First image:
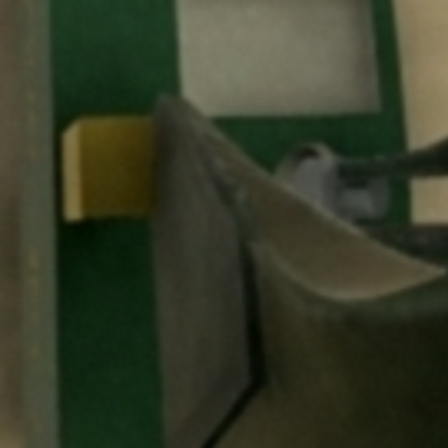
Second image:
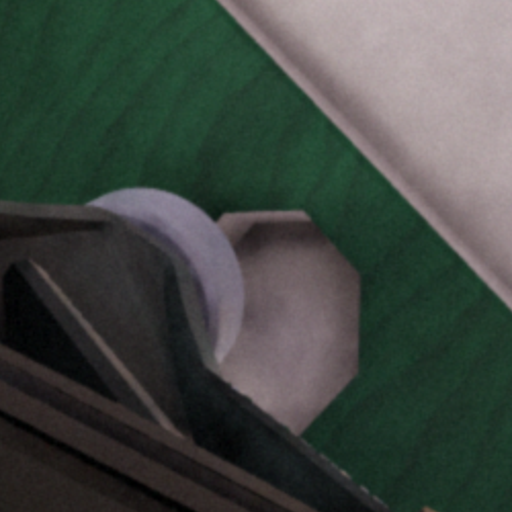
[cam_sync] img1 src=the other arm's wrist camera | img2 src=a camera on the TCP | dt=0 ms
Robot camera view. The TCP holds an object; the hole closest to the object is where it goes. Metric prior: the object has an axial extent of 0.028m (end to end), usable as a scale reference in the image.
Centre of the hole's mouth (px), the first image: [312, 184]
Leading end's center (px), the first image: [309, 196]
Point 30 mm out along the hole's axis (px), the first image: [359, 178]
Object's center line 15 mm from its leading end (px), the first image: [346, 196]
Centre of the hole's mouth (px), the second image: [254, 321]
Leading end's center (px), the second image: [148, 286]
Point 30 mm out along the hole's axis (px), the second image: [121, 292]
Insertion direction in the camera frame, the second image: [0.59, 0.27, 0.76]
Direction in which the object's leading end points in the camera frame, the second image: [0.37, -0.07, 0.93]
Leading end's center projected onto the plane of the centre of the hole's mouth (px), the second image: [197, 298]
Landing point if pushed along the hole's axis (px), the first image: [293, 198]
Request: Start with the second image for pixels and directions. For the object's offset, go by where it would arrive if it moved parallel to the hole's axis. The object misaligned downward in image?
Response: No
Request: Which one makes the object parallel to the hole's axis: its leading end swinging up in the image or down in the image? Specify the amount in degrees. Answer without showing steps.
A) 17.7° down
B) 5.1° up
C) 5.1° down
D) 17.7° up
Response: A
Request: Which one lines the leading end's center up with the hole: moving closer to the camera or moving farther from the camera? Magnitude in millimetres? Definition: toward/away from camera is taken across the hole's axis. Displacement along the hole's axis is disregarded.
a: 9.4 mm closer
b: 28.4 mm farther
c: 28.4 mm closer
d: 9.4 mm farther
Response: a
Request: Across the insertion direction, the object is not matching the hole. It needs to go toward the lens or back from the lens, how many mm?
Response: Toward the lens, 9.4 mm.
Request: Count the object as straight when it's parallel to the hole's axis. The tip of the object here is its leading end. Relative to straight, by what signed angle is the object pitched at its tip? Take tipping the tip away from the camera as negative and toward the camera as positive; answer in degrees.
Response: -18.0°
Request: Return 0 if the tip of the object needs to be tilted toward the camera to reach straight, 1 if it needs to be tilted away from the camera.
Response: 0
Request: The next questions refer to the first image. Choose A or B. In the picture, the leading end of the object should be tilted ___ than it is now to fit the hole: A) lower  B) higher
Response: A
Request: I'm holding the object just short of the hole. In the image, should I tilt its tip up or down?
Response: Down
